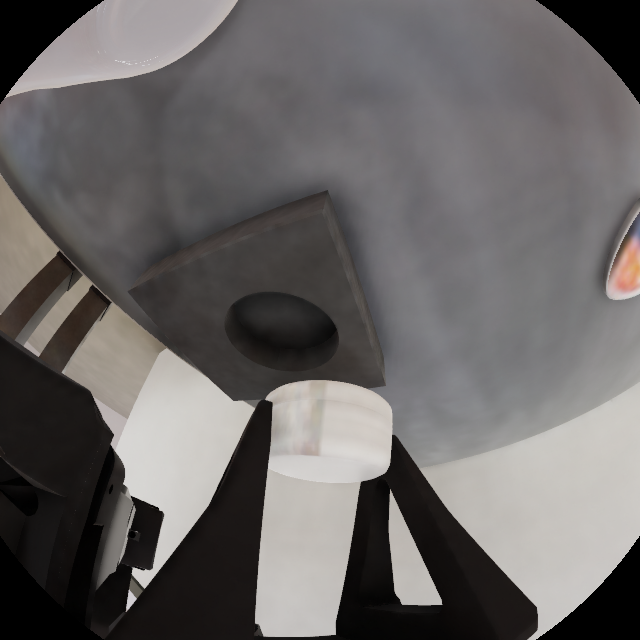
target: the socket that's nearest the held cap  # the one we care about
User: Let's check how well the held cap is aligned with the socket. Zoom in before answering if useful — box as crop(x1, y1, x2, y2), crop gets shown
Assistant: crop(160, 160, 540, 540)
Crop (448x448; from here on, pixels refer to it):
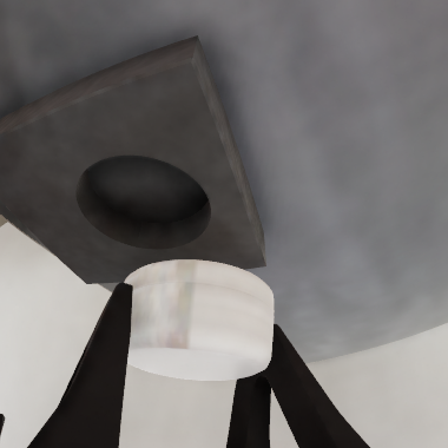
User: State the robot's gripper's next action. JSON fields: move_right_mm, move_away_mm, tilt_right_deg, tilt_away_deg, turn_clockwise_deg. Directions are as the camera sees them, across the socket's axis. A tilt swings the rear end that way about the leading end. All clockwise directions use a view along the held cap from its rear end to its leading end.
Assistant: {"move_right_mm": -20.3, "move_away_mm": -5.5, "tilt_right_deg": 1, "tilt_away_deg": 0, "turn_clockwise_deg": 0}
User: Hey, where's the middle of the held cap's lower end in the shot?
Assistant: (198, 297)
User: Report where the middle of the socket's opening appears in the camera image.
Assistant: (141, 209)
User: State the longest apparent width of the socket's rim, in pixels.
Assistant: 138
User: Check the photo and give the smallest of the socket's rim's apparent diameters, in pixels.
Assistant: 90
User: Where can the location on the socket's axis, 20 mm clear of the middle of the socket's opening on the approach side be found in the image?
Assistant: (128, 264)
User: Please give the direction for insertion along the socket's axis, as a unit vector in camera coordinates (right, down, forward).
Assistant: [0.09, -0.70, 0.71]
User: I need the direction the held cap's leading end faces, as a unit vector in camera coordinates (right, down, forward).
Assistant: [0.10, -0.70, 0.71]
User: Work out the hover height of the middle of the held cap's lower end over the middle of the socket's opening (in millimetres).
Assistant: 24.0
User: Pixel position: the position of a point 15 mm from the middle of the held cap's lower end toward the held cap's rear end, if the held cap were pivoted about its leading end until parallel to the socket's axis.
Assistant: (193, 347)
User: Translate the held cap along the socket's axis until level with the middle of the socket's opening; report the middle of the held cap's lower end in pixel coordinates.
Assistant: (203, 230)
